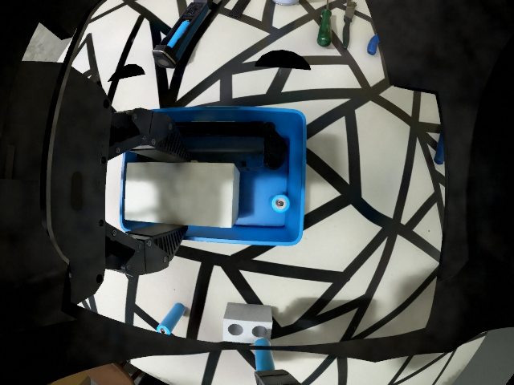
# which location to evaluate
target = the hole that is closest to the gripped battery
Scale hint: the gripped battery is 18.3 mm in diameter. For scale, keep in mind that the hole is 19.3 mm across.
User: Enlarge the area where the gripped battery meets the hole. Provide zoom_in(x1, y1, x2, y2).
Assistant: zoom_in(220, 285, 320, 385)
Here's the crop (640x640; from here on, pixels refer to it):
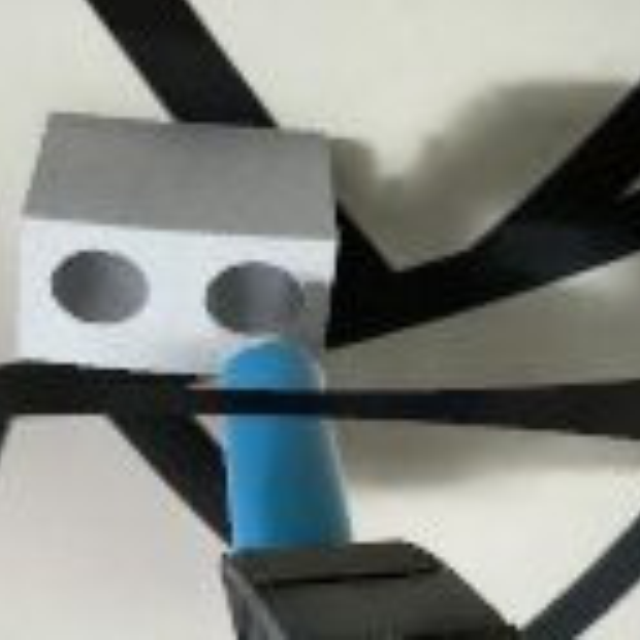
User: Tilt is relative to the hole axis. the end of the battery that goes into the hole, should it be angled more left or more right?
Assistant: right
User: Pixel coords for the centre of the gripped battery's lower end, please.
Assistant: (270, 377)
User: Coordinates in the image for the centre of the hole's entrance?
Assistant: (253, 299)
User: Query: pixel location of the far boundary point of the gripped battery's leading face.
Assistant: (271, 413)
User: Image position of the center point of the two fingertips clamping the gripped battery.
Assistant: (308, 606)
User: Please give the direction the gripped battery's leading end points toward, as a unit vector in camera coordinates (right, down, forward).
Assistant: [-0.06, 0.01, 1.00]
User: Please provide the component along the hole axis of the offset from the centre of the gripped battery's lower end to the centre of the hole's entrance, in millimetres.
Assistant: 26 mm
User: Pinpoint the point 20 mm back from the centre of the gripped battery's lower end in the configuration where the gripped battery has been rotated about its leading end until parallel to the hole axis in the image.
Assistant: (273, 446)
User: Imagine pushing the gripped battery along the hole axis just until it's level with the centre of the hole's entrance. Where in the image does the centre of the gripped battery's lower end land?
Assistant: (268, 299)
